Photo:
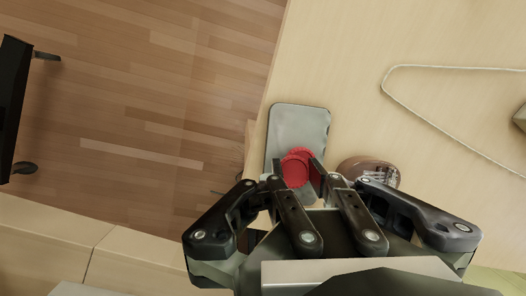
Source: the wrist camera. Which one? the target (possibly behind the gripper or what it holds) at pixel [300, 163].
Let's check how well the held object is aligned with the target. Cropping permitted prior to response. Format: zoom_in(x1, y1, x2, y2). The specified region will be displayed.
zoom_in(250, 110, 350, 210)
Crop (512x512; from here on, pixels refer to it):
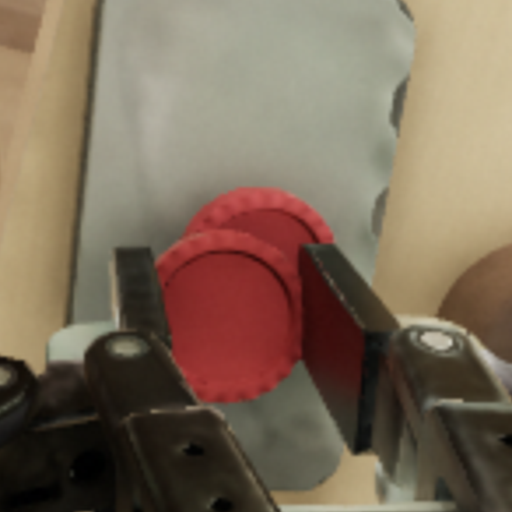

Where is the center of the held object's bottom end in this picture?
(219, 313)

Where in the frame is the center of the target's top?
(260, 271)

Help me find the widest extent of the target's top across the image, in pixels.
163

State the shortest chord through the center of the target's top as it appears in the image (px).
147

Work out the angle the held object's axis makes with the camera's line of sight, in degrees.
14

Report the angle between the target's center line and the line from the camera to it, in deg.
26

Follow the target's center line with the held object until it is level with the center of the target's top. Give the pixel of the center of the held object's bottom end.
(211, 301)

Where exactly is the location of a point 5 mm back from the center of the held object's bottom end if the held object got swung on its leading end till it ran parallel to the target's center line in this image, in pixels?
(226, 323)

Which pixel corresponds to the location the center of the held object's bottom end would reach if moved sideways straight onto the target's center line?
(270, 282)

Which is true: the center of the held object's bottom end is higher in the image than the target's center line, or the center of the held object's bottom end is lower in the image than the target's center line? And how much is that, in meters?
0.0059 m lower

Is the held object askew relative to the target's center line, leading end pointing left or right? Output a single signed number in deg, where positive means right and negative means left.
5

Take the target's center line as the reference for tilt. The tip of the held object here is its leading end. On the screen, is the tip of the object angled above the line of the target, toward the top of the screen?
No

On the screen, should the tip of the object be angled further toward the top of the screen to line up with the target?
Yes
